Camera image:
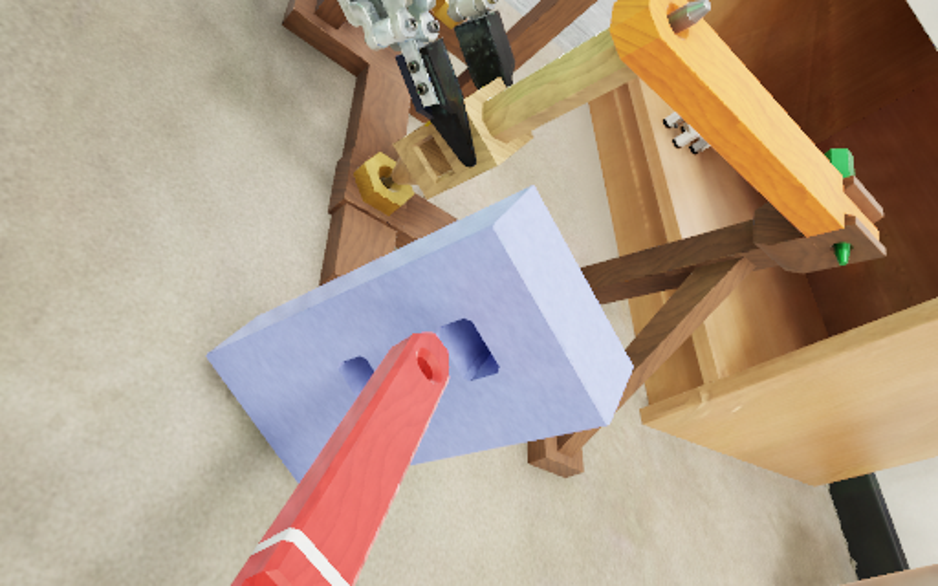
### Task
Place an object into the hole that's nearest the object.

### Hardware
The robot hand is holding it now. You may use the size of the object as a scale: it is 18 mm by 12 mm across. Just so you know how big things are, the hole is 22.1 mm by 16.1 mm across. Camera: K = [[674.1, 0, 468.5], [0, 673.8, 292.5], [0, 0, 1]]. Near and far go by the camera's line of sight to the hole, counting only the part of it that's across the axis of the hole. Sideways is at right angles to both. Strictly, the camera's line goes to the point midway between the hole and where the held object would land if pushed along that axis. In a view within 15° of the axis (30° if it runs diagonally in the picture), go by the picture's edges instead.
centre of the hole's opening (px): [467, 350]
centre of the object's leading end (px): [428, 348]
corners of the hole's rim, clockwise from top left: [432, 329], [469, 316], [502, 371], [465, 382]
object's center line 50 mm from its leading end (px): [377, 438]
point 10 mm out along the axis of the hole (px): [454, 367]
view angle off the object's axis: 31°
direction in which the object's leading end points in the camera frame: [0.20, -0.37, 0.91]

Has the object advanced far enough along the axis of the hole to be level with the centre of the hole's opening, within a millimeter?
no
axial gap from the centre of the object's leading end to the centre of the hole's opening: 12 mm
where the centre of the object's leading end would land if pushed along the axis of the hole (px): [445, 329]

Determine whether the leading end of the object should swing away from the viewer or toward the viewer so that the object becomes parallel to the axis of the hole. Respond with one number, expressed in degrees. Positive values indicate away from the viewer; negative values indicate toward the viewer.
-14

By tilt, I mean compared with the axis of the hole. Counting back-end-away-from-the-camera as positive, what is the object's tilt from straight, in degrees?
-14 degrees

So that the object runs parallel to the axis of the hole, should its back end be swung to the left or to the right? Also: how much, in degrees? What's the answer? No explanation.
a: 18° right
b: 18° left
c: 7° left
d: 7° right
c

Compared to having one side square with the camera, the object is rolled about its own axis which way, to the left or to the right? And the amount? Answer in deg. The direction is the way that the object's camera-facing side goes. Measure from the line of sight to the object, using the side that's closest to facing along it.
right, 26°

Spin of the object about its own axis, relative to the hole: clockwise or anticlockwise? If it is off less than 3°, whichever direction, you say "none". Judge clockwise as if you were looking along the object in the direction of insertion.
anticlockwise

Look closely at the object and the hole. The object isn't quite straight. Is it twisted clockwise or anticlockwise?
anticlockwise
